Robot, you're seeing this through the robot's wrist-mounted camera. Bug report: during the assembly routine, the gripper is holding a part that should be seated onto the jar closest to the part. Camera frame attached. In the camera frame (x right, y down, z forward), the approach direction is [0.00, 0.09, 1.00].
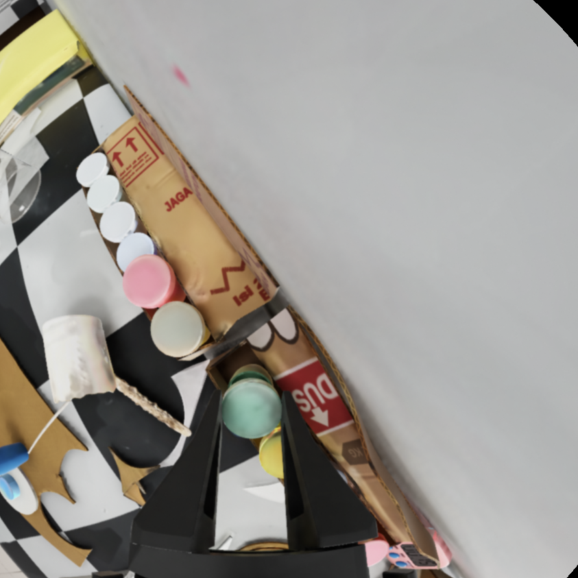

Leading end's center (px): (251,405)
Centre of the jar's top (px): (250,394)
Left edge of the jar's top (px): (226,393)
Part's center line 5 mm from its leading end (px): (251,409)
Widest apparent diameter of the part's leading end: 58 px
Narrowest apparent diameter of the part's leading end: 54 px

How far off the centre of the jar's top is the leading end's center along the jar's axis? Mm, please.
Unclear from nearly end-on: probably 0 to 12 mm. A side view would help.
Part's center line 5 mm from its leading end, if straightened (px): (251,408)
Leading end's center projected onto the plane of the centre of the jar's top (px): (251,403)

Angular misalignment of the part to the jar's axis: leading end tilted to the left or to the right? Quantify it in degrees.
Left, 3.3°

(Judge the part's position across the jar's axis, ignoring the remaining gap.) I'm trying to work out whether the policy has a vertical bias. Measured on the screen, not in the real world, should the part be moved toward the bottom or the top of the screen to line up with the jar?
Top

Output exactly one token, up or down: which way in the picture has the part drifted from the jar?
down
